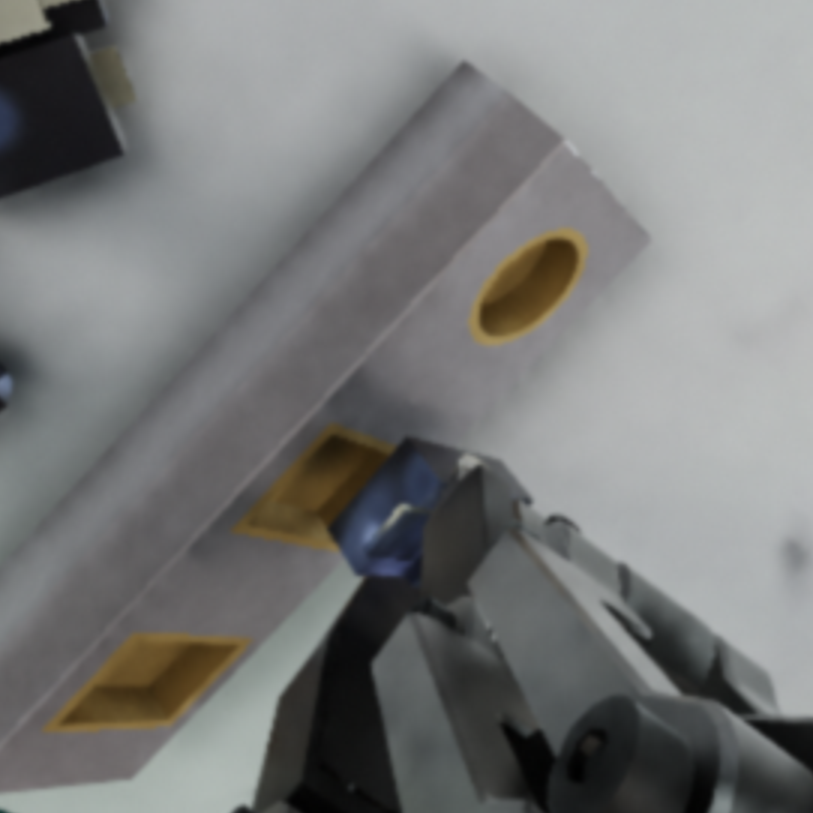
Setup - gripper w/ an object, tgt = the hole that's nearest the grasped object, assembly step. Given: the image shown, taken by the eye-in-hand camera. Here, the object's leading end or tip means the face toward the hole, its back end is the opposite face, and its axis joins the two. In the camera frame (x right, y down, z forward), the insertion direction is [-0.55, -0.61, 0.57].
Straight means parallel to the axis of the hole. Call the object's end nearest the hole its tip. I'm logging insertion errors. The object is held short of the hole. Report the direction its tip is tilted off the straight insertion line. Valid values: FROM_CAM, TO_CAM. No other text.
FROM_CAM

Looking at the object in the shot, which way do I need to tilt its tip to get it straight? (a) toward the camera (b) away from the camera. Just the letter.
a

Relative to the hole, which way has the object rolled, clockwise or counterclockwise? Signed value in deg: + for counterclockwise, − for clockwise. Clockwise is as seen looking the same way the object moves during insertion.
7

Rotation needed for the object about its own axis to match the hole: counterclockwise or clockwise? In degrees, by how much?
Clockwise, 7°

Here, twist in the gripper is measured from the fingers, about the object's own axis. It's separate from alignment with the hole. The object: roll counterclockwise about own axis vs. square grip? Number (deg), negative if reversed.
0

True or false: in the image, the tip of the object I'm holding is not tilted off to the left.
True

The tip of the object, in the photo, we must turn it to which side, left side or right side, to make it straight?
left

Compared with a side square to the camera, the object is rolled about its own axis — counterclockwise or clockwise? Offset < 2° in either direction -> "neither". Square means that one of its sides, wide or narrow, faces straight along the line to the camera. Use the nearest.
Counterclockwise

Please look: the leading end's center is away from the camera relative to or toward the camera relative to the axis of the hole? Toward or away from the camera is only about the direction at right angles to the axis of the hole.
Toward

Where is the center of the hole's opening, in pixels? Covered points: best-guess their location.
[335, 492]

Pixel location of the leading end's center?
[418, 492]

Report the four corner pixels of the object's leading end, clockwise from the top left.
[406, 436], [501, 460], [427, 542], [326, 528]

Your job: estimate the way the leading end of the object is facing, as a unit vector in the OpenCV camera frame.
[-0.50, -0.60, 0.63]

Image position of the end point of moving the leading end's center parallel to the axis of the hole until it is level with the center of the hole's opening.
[377, 440]

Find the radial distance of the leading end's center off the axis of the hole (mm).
12 mm
